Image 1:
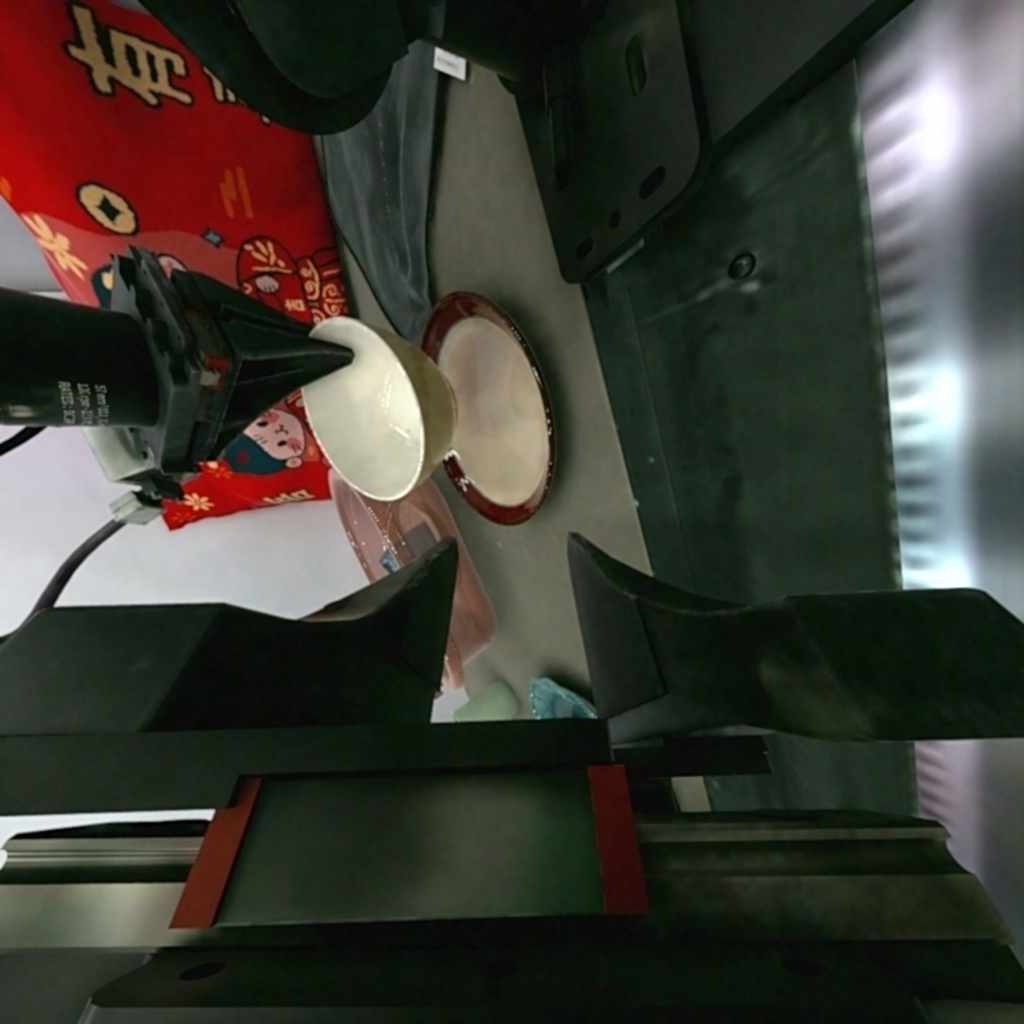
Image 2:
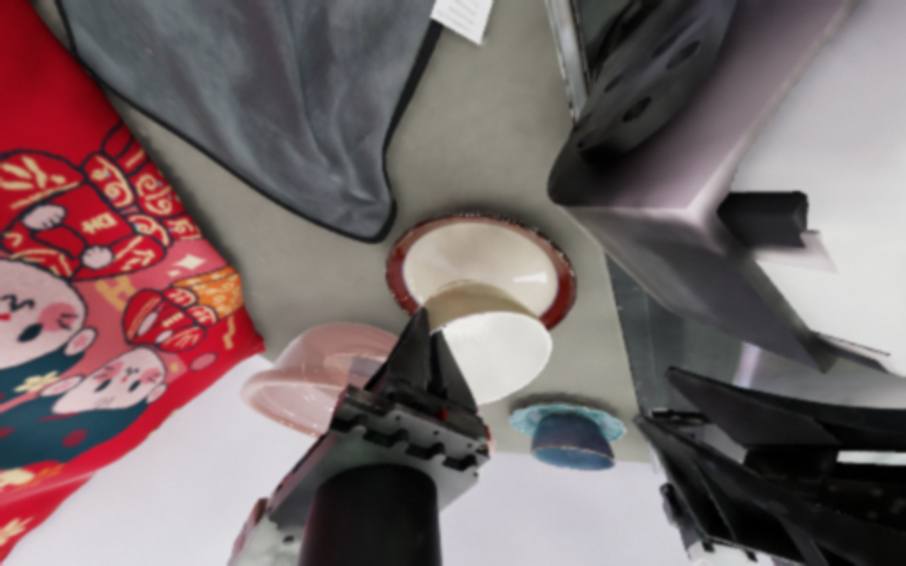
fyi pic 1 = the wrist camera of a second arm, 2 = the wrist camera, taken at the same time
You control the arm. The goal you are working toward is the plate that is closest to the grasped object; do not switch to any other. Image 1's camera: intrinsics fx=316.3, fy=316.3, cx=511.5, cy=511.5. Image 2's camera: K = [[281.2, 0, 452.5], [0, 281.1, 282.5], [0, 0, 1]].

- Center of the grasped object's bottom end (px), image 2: (461,308)
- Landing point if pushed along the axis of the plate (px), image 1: (463,397)
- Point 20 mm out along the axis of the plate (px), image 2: (473,309)
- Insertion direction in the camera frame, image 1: [0.77, -0.37, 0.52]
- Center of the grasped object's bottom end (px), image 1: (424,406)
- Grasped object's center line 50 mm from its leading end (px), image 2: (473,351)
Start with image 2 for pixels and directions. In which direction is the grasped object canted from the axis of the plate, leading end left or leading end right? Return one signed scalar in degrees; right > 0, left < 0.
-20.3
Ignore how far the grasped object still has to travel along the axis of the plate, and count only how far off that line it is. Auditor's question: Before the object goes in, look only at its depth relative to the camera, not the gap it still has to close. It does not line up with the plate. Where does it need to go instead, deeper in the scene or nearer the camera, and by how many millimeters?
Deeper in the scene, 21.9 mm
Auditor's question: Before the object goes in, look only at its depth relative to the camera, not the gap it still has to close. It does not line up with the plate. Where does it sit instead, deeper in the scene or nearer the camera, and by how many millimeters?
Nearer the camera, 21.9 mm
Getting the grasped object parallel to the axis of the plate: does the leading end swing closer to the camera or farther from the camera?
Closer
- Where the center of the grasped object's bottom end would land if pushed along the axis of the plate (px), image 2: (467,279)
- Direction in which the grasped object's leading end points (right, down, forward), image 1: [0.48, -0.40, 0.78]
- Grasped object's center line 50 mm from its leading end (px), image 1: (376,415)
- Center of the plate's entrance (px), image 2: (475,295)
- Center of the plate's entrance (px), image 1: (472,425)
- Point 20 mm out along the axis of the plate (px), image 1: (453,430)
